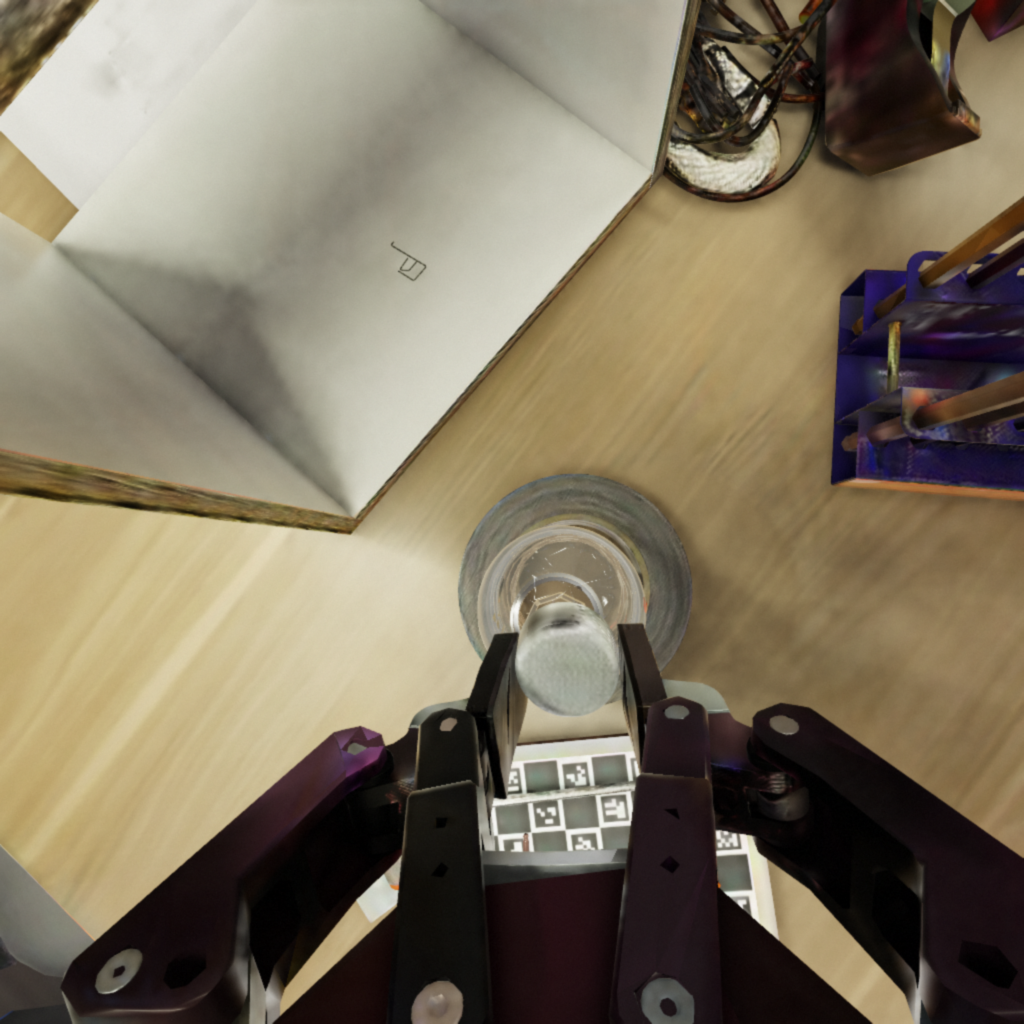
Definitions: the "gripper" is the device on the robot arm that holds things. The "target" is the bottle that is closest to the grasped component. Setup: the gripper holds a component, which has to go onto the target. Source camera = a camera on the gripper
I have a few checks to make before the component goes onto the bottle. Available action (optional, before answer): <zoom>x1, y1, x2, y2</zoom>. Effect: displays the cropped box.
<zoom>490, 540, 660, 710</zoom>
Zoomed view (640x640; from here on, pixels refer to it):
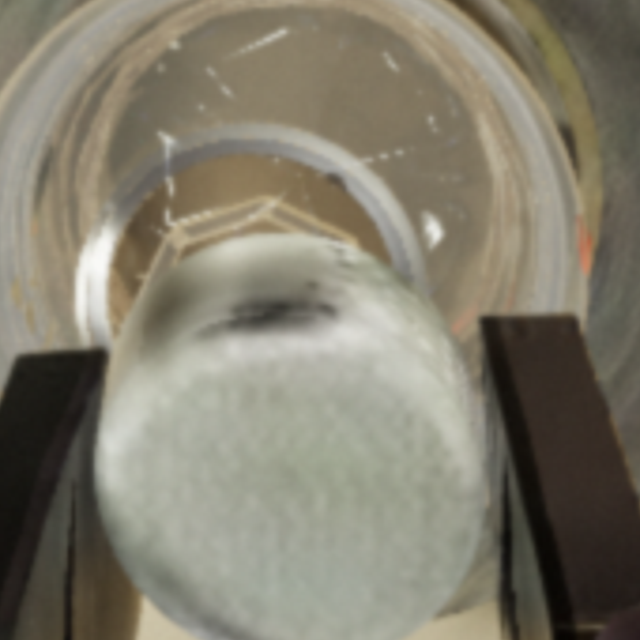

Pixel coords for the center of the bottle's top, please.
(258, 334)

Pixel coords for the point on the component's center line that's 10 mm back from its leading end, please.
(284, 481)

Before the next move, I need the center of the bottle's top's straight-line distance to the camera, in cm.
19.0 cm

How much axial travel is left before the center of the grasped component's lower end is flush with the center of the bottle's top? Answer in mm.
Unclear from nearly end-on: roughly 13 to 32 mm. A look from the side would settle it.

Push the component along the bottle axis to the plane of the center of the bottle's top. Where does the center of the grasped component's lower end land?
(295, 366)

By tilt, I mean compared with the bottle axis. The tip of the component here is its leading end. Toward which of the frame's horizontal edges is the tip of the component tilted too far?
Toward the top edge

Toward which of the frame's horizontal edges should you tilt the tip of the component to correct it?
Toward the bottom edge

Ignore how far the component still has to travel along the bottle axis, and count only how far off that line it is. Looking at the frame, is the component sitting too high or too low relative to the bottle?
Too low

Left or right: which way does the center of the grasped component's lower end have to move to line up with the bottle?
left

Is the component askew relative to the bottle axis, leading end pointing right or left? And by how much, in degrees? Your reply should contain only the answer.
1.3° right
